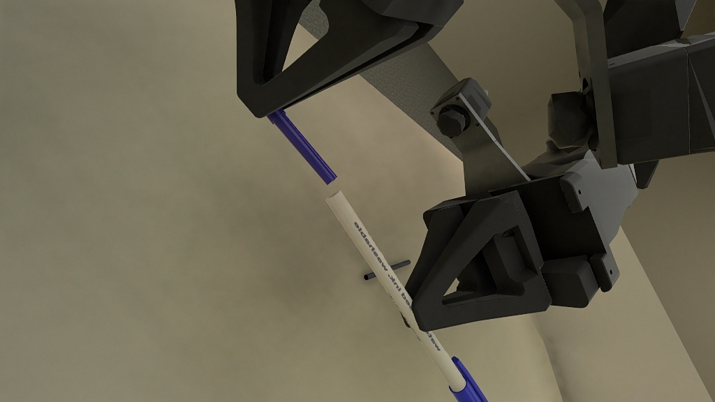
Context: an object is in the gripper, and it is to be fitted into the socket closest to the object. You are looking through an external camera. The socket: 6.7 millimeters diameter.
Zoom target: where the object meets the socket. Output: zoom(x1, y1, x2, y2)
zoom(270, 110, 370, 210)
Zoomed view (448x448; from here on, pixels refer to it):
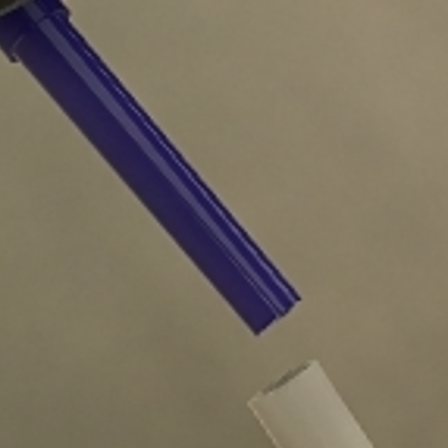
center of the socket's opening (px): [281, 381]
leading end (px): [279, 318]
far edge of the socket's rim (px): [280, 378]
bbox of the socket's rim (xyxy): [254, 363, 309, 399]
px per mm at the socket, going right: 9.8
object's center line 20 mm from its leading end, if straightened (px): [167, 146]
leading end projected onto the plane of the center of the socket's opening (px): [310, 365]
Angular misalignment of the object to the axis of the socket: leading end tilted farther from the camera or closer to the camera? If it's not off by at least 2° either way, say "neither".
closer
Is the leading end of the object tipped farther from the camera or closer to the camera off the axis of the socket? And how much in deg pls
6° closer
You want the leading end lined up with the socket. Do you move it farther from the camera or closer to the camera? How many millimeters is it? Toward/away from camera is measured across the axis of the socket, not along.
Unclear from this view: probably between 8.0 mm closer and 6.0 mm farther. A closer look or another angle would help.
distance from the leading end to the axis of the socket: 4.0 mm
